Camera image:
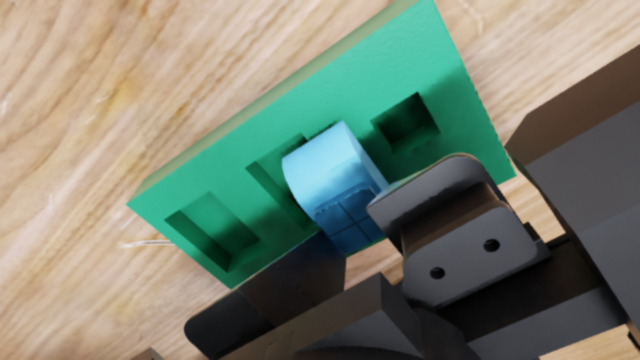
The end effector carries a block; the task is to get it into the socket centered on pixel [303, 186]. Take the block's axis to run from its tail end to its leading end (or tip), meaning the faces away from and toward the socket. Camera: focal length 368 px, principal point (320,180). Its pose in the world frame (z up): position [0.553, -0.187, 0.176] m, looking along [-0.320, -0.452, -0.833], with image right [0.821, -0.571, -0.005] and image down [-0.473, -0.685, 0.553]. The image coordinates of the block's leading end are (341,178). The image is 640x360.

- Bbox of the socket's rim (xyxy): [244, 131, 358, 232]
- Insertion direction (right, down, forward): [0.01, -0.55, 0.83]
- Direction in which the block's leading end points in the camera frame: [-0.01, -0.55, 0.83]
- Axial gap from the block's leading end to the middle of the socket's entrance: 11.3 mm
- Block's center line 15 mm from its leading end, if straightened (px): (343,197)
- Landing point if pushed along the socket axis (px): (340,165)
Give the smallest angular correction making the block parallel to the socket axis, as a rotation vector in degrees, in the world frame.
[0, -1, 0]
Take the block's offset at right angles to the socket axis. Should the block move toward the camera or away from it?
away
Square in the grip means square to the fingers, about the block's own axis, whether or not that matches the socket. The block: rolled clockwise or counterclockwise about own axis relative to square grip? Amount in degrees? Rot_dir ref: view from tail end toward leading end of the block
5° clockwise
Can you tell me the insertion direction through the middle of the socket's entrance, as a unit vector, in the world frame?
[0.00, 0.00, -1.00]
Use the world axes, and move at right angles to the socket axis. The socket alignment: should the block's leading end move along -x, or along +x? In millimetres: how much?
22.2 mm -x
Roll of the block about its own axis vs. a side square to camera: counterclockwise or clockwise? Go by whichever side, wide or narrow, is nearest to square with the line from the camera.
Counterclockwise
